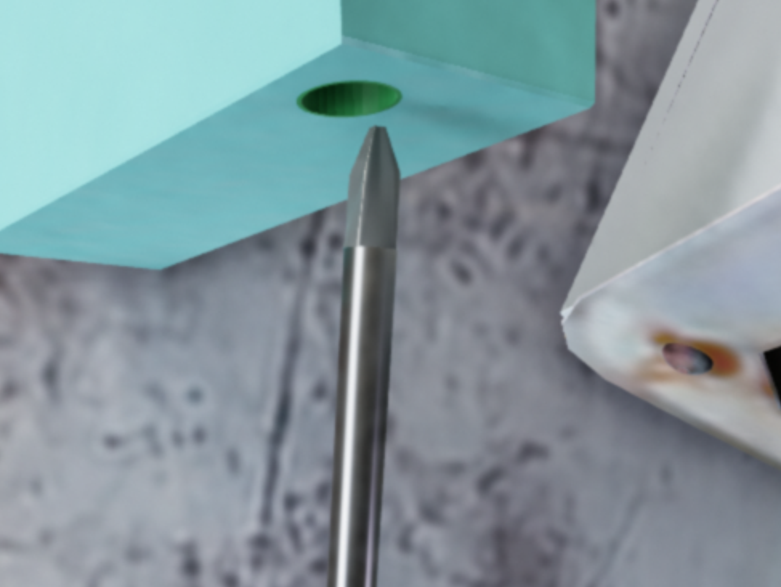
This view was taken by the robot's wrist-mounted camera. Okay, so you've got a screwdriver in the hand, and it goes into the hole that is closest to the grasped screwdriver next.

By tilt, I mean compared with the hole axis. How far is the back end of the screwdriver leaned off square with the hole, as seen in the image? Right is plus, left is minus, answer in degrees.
-5°
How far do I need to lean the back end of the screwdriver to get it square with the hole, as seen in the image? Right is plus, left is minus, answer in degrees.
5°
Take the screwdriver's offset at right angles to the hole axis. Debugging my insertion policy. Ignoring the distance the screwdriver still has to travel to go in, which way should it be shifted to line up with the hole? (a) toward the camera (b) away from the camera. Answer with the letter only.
b
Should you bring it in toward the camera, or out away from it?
Out away from it
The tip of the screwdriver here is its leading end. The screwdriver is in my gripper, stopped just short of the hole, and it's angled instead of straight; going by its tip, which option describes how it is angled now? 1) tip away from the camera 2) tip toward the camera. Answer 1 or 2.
2
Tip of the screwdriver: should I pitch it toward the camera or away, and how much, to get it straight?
Away, 4°
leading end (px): (377, 127)
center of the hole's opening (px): (349, 99)
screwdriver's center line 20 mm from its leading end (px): (366, 328)
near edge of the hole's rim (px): (348, 82)
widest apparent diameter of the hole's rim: 96 px
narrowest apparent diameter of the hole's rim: 33 px
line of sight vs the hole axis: 72°
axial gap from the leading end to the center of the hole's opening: 3 mm
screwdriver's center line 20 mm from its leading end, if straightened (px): (382, 327)
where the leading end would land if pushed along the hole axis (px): (376, 93)
